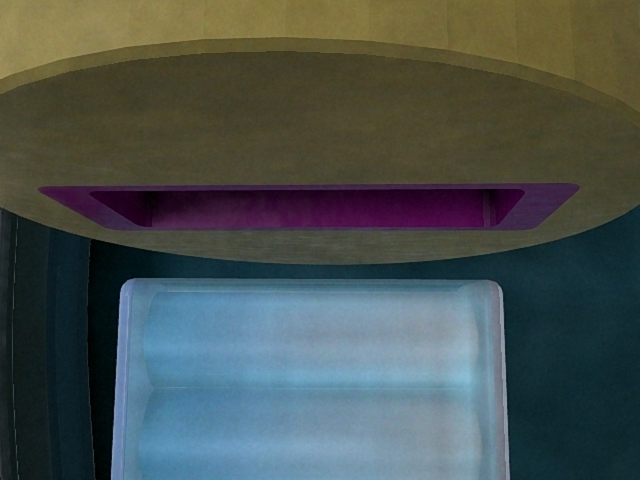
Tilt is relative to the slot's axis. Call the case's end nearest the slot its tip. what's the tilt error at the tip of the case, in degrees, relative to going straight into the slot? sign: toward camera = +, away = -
+3°
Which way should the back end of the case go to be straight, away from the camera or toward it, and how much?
Toward the camera, 3 degrees.
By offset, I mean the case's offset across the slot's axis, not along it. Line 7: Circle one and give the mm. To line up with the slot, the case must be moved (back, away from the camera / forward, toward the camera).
Forward, toward the camera, 4.3 mm
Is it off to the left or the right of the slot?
right
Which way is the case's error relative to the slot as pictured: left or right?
Right
